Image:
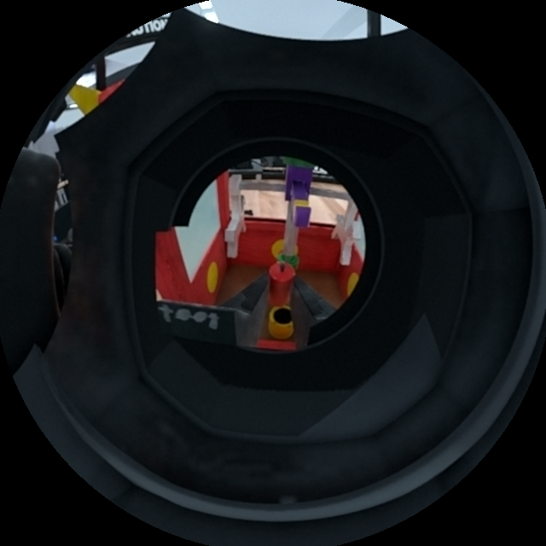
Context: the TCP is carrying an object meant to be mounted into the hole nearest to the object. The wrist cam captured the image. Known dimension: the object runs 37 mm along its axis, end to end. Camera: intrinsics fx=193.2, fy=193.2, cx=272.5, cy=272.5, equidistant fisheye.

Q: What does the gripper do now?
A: Swing the object's back end 10 degrees away from the camera, pivoting on its leading end. Shift the object 5.1 mm right and 4.0 mm towards the camera. Then slide it straight in.
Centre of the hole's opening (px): (283,315)
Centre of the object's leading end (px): (278,298)
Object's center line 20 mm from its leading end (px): (280,282)
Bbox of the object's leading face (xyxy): [268, 290, 288, 307]
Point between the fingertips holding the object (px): (280,282)
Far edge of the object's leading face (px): (279,290)
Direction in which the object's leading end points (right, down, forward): [-0.04, 0.61, 0.79]
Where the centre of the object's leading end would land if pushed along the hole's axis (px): (276,310)
